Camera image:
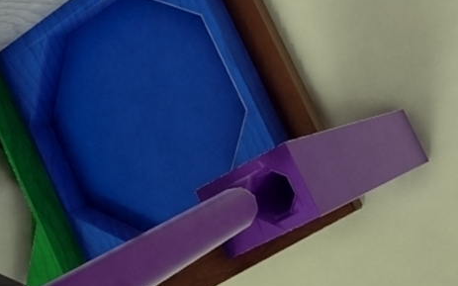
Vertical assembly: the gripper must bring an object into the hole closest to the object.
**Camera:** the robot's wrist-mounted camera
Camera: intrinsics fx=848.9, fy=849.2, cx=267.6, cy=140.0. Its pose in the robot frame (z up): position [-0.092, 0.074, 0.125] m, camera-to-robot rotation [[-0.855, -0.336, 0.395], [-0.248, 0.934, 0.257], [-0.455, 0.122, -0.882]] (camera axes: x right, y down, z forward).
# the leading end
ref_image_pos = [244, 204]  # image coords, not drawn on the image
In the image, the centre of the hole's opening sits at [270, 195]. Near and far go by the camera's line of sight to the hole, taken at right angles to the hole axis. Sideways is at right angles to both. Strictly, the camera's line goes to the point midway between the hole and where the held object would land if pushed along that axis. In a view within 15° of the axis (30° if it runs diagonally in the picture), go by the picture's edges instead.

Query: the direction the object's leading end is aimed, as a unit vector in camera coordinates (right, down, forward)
[0.40, -0.18, 0.90]
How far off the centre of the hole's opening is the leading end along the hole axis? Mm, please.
14 mm
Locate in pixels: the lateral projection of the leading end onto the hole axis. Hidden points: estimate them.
[243, 206]
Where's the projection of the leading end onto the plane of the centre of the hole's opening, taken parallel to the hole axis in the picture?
[271, 193]
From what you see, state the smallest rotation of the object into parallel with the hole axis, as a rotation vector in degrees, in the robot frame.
[2, 4, 0]
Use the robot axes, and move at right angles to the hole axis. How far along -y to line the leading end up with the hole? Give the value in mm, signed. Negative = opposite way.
-1
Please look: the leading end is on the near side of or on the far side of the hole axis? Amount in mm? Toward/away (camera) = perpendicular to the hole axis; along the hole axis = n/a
0 mm
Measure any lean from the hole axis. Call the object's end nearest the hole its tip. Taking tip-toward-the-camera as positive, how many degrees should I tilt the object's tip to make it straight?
2 degrees
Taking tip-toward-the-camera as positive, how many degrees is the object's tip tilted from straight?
-2 degrees
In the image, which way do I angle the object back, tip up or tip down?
Tip down
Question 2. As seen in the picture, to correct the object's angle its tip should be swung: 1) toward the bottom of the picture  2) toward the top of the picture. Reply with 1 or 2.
1
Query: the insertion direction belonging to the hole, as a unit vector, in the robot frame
[0.00, 0.00, -1.00]
